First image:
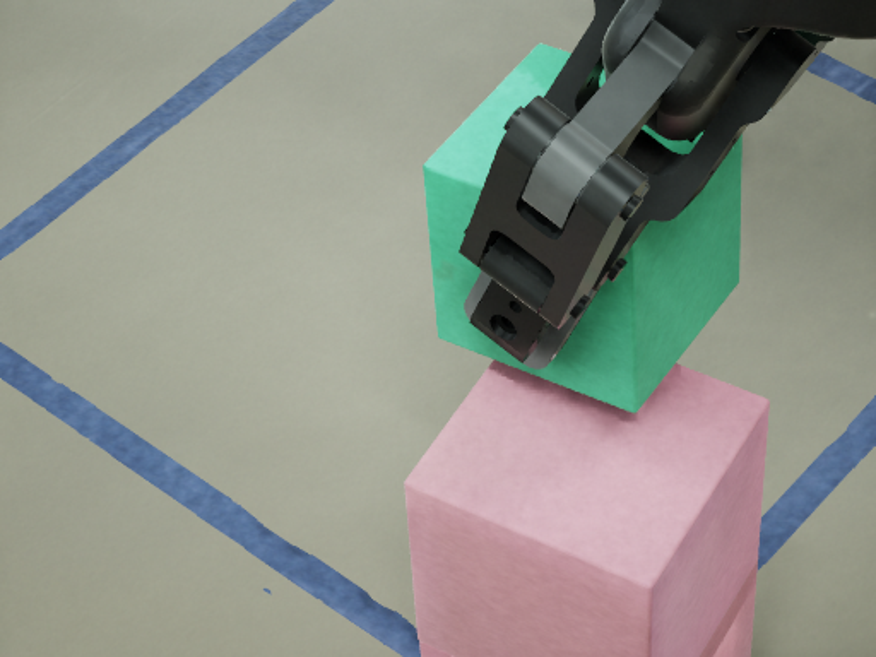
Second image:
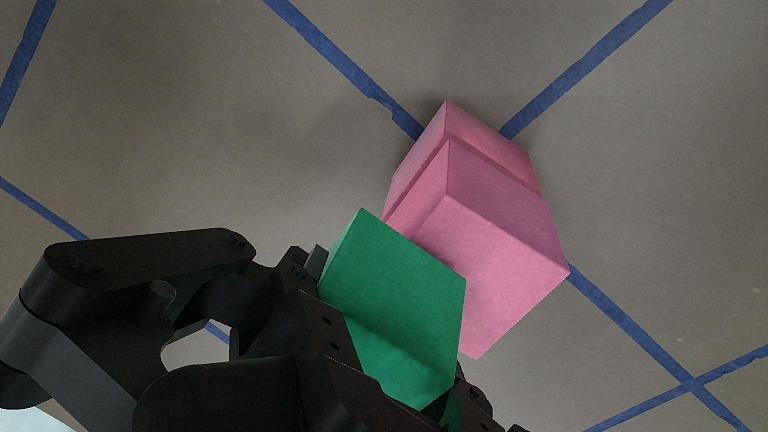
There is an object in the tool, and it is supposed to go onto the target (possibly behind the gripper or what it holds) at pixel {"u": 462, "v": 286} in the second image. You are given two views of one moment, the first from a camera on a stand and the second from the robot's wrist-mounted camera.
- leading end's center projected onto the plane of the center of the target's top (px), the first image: (589, 326)
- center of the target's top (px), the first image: (588, 439)
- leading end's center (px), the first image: (589, 310)

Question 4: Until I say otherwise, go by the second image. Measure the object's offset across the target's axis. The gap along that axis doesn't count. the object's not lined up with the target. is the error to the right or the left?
to the left

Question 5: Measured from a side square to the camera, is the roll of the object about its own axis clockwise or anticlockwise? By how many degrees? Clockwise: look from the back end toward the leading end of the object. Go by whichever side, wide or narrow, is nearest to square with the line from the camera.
17.0 degrees clockwise
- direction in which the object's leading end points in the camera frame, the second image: [0.22, -0.50, 0.84]
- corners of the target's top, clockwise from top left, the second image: (445, 193), (572, 273), (476, 362), (362, 297)

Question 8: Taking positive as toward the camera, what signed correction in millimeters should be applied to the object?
-0.6 mm

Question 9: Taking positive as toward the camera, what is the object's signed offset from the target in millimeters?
+0.6 mm
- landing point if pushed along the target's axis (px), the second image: (381, 274)
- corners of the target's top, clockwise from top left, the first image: (531, 303), (773, 398), (651, 589), (400, 481)
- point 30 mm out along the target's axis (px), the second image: (462, 340)

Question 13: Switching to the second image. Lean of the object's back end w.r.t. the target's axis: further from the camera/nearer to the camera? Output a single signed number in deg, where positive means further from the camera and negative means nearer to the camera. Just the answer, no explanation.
1.4

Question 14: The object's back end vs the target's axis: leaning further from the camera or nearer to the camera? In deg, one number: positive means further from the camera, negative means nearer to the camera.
1.4
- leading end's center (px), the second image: (379, 283)
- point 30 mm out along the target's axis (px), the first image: (588, 346)

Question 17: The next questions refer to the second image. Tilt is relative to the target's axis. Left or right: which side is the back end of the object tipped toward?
Left

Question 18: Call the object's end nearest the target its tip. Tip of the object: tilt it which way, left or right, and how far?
5.0° to the left
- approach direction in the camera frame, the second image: [0.14, -0.49, 0.86]

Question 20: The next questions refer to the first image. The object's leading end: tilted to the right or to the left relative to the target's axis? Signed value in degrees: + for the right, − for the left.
1.4
